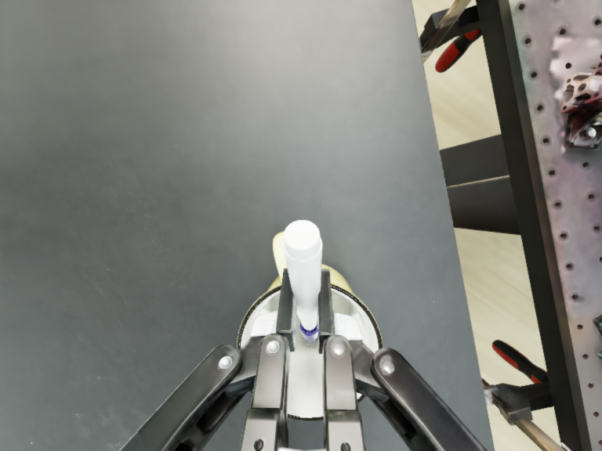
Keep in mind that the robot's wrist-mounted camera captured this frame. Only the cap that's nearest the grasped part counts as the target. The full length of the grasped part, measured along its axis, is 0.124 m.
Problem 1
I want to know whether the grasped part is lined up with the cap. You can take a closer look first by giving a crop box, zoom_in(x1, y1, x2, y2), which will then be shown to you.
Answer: zoom_in(260, 260, 360, 360)
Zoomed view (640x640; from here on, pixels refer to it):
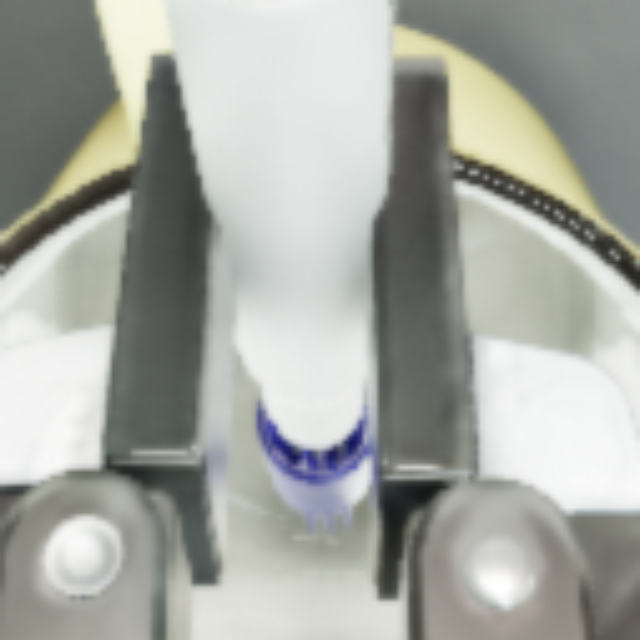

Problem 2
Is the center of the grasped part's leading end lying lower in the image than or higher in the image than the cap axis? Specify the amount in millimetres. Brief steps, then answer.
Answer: Leading end at (314, 396), cap at (317, 418)
Gap along the axis ≈ 19.0 mm
Pushed straight in, it lands at (318, 434)
Its miss has a component of 15.6 px down in the image
Scale that way ≈ 8.08 px/mm
Offset = 15.6 / 8.08 = 1.9 mm
Answer: 1.9 mm lower

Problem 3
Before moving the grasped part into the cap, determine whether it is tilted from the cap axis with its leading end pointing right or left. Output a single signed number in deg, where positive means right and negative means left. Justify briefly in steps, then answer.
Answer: Leading end at (314, 396)
50 mm back along its center line: (303, 265)
If it were straight, that would be at (300, 257)
The difference has a component of 2.4 px right
At about 10.74 px/mm, that's 2.4 / 10.74 = 0.2 mm
Its tail end leans asin(0.2 / 50) = 0° that way
Answer: 0
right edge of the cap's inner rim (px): (368, 417)
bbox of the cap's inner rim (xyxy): [266, 366, 367, 471]
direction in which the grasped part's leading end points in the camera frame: [0.05, 0.58, 0.81]
